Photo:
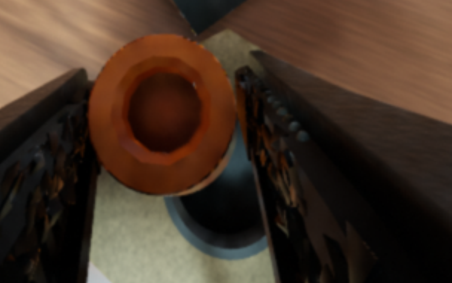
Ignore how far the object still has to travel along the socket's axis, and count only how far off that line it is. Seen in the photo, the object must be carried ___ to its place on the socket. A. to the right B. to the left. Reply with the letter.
A
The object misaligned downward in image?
No
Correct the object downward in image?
Yes
